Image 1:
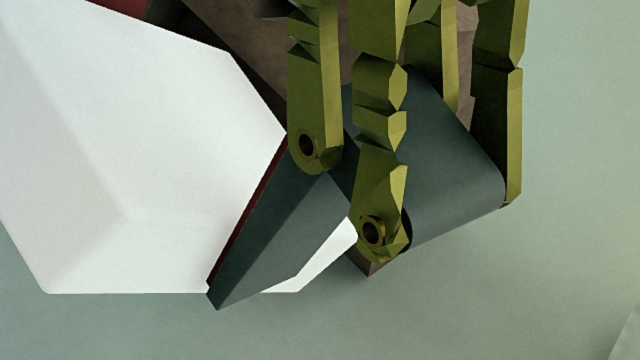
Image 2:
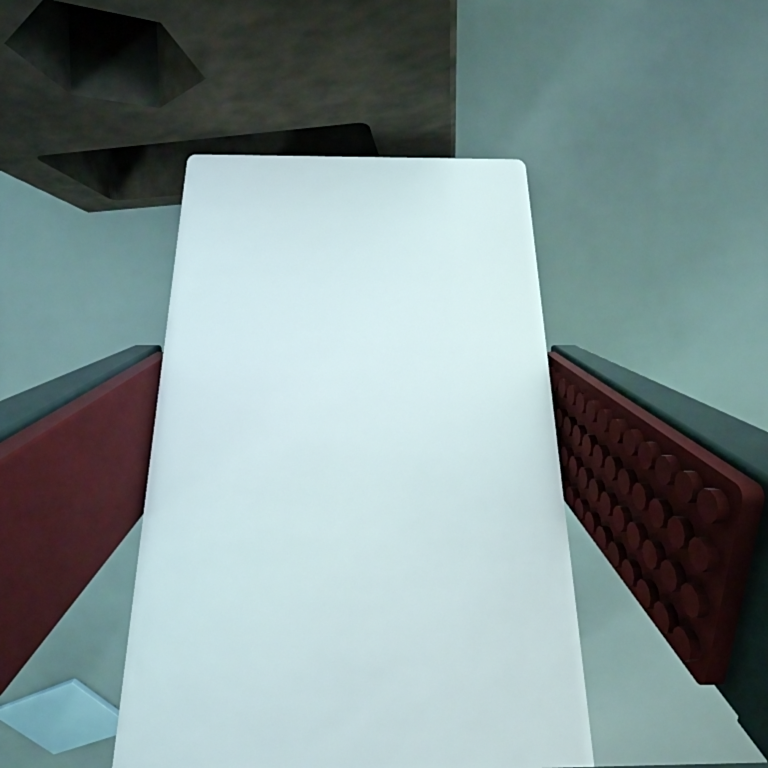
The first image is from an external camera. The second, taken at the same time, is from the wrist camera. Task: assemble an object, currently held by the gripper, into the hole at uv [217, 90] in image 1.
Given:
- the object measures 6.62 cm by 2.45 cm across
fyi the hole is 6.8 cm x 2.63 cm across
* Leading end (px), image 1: (262, 169)
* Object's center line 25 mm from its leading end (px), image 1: (215, 160)
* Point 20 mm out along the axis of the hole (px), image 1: (167, 97)
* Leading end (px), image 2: (358, 193)
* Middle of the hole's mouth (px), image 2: (221, 167)
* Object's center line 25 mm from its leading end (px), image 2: (358, 297)
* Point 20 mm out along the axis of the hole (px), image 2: (225, 259)
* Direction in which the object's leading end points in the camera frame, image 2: [-0.01, -0.95, 0.31]
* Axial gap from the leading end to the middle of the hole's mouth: 7.0 mm
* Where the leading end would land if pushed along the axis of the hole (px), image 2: (357, 161)
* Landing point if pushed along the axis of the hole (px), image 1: (278, 166)
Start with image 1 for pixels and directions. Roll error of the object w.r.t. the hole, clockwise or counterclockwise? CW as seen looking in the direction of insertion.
Clockwise
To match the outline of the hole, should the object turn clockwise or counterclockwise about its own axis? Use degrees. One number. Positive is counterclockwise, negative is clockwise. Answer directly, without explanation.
9.8
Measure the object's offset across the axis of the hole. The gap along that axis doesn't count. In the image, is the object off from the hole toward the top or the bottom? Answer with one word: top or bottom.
bottom
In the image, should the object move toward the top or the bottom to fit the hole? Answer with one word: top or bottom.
top
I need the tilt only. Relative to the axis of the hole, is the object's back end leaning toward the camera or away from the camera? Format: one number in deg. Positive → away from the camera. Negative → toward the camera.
-13.7
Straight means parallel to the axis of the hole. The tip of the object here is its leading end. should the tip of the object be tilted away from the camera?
no
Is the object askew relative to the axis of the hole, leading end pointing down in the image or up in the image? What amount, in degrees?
11.6° down
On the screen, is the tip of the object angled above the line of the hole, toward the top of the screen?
No
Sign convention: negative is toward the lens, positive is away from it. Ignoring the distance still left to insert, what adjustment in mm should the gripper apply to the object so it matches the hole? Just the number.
17.5
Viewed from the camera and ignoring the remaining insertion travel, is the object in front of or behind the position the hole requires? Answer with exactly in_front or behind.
in_front
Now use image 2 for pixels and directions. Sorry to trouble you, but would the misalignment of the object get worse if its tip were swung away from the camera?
Yes
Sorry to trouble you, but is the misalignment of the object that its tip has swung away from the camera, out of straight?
Yes
